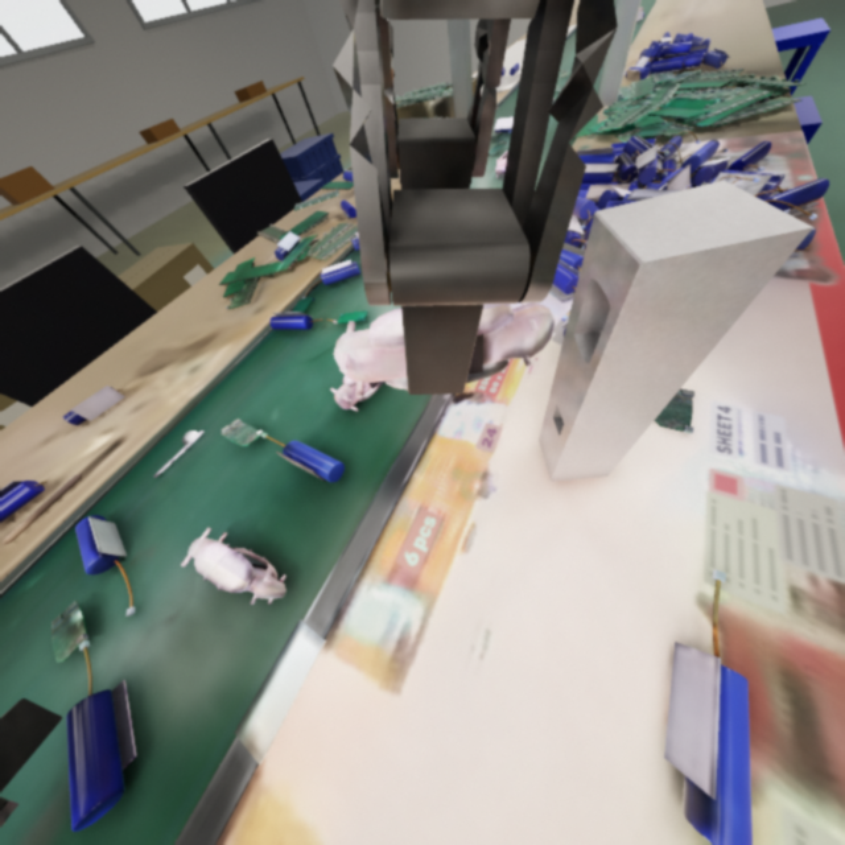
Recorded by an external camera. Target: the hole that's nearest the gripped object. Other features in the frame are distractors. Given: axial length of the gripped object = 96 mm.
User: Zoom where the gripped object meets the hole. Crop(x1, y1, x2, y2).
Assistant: crop(250, 80, 630, 460)
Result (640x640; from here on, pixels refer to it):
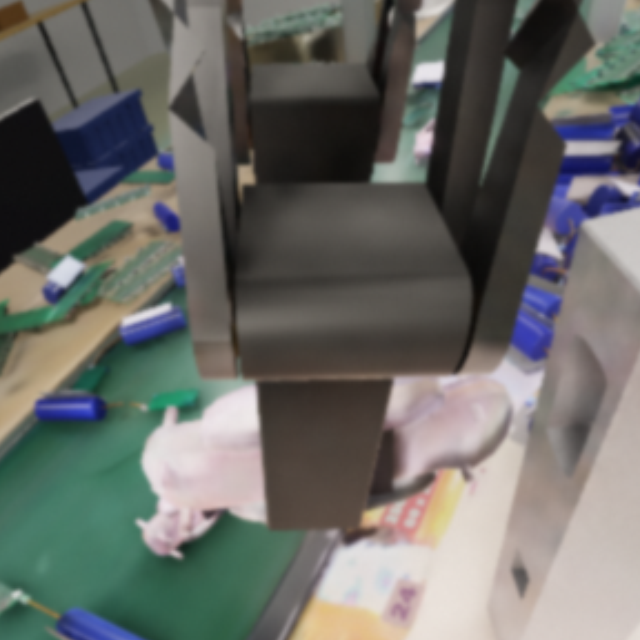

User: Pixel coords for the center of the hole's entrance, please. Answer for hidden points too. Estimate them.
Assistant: (572, 410)

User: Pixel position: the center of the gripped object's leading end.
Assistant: (508, 419)

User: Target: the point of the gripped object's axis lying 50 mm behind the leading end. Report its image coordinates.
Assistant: (314, 449)

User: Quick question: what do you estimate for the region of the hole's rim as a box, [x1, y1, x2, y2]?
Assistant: [544, 325, 611, 486]

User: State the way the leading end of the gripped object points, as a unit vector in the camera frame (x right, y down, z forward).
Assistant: [0.98, -0.12, -0.13]

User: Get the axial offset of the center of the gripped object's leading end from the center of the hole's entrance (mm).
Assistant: 15.6 mm

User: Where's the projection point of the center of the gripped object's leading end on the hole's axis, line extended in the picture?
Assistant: (507, 422)

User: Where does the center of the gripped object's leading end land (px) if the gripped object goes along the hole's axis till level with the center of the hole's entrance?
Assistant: (575, 407)

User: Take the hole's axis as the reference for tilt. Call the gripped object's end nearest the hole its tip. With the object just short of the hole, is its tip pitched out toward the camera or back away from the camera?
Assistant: Back away from the camera

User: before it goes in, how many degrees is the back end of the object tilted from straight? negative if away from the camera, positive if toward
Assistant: +2°

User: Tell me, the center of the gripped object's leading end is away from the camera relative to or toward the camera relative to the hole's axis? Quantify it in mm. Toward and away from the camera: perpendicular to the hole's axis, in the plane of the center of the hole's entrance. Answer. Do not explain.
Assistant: toward, 1.5 mm

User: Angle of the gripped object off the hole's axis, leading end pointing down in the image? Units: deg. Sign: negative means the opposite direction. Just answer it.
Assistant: +1
